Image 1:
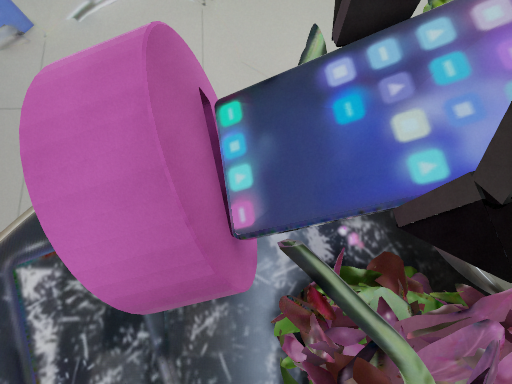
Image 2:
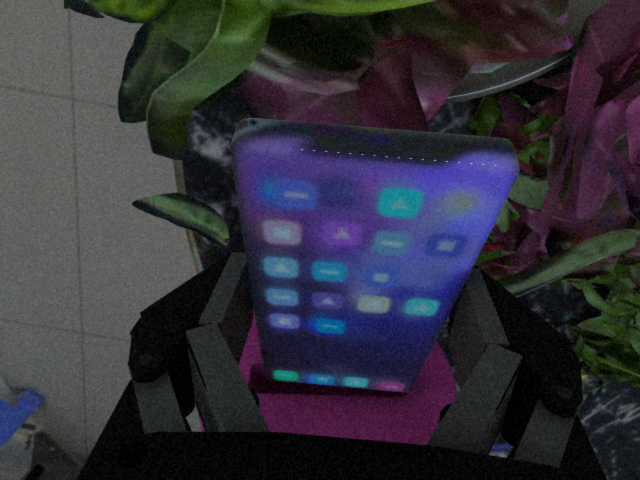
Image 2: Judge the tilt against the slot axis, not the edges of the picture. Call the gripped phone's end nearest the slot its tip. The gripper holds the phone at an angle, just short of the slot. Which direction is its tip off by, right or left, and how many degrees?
Left, 3 degrees
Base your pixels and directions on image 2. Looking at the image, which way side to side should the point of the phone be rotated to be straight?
Right
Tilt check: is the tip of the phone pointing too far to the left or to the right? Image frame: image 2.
left
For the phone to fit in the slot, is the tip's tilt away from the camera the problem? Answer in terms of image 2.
Yes
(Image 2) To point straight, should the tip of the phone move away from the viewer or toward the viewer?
toward
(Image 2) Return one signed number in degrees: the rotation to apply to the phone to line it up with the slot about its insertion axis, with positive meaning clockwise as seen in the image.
-2
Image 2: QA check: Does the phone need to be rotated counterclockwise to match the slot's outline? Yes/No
Yes
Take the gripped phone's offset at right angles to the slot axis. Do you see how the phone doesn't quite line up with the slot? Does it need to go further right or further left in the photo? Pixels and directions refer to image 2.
It needs to go further left.
